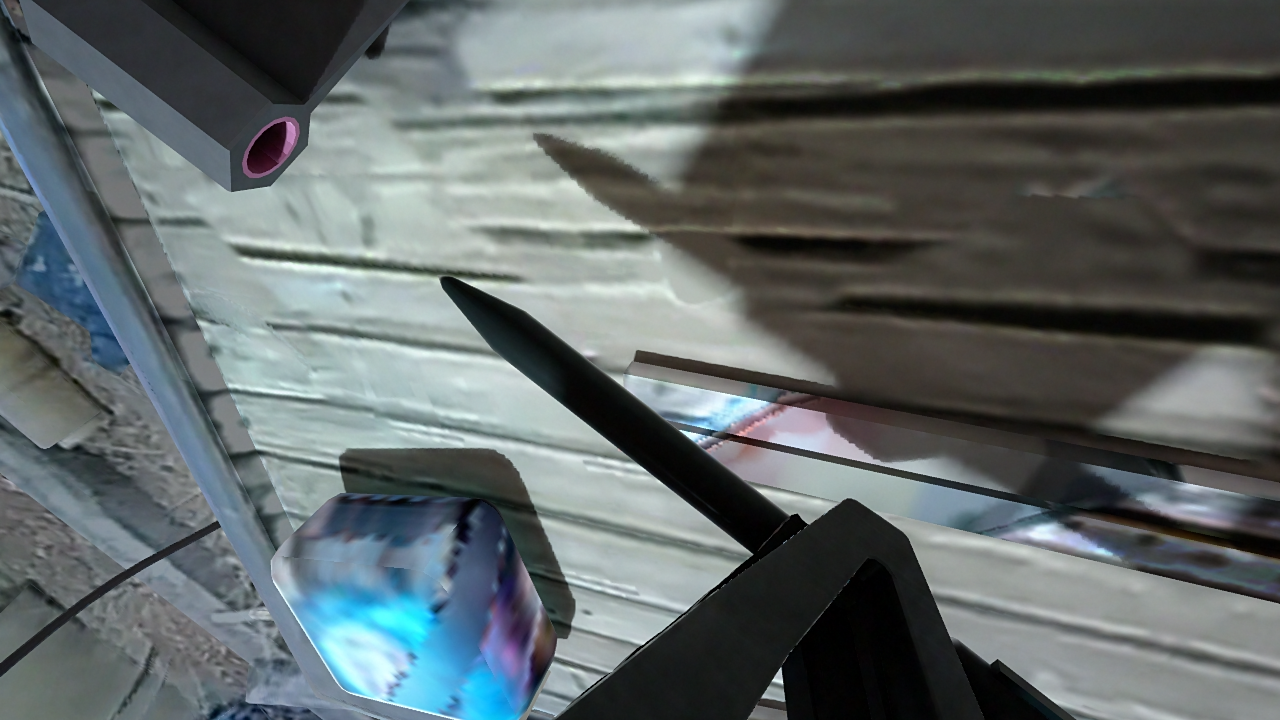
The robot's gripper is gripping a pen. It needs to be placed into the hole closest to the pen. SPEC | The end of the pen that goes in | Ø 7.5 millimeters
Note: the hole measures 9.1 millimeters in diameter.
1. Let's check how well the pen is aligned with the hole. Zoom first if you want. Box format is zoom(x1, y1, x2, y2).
zoom(230, 0, 760, 530)
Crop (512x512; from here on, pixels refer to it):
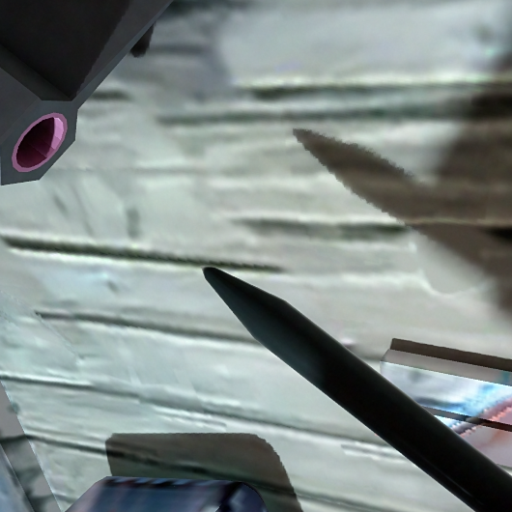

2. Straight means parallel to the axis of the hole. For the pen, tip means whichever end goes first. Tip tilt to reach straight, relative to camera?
9° toward the camera.

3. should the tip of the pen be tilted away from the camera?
no
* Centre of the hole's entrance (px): (40, 142)
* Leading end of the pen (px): (200, 265)
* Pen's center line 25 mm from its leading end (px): (326, 363)
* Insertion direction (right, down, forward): [-0.79, -0.61, -0.09]
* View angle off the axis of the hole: 63°
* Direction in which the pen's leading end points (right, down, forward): [-0.79, -0.61, 0.08]
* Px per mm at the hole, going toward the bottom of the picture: 6.7
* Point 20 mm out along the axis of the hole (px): (148, 226)
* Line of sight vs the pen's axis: 68°

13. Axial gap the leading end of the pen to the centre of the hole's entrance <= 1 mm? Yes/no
No
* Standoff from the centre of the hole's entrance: 29.6 mm
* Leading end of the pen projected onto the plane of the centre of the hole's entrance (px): (41, 143)
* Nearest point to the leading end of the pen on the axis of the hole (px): (199, 265)
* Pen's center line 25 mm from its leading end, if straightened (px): (328, 364)
